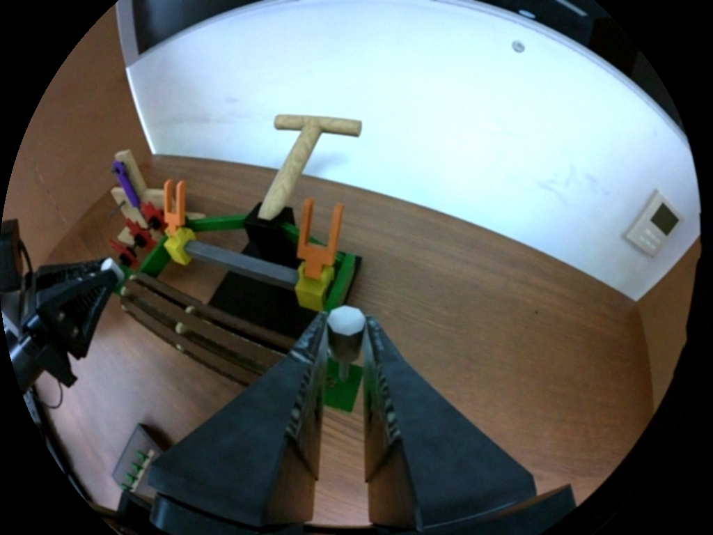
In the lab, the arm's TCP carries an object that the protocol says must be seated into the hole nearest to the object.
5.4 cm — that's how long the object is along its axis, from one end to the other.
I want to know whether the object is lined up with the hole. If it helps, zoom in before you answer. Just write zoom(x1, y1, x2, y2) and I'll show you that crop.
zoom(300, 330, 400, 430)
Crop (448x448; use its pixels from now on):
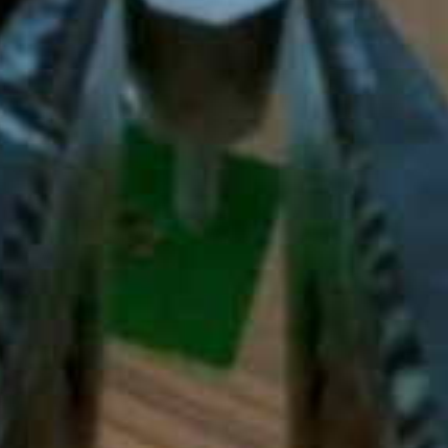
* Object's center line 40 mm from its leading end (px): (204, 46)
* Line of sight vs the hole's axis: 12°
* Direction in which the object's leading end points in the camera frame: [-0.06, 0.79, 0.62]
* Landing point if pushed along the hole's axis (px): (194, 231)
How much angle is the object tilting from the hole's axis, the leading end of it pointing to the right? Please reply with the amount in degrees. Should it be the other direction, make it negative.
-1
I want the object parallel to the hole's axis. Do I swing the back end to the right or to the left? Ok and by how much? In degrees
Left, 1°
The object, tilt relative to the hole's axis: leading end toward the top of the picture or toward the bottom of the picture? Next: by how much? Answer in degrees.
Down, 14°
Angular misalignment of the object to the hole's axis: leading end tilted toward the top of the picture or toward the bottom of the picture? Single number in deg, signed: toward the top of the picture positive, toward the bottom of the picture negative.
-14
